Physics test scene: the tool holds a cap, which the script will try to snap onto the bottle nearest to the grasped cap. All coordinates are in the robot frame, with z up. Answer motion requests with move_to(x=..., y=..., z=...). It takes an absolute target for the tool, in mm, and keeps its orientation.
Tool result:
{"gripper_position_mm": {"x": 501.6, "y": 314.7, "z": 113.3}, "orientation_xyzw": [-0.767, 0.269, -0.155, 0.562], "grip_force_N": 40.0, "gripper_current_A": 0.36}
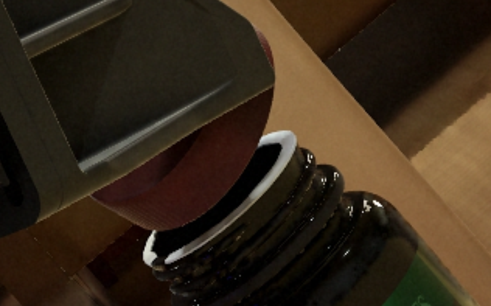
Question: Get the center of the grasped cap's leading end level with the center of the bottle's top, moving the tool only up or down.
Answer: move_to(x=501.6, y=314.7, z=95.5)
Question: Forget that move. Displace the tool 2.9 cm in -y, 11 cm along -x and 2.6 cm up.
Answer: move_to(x=391.6, y=285.7, z=139.3)
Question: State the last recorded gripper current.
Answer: 0.36 A
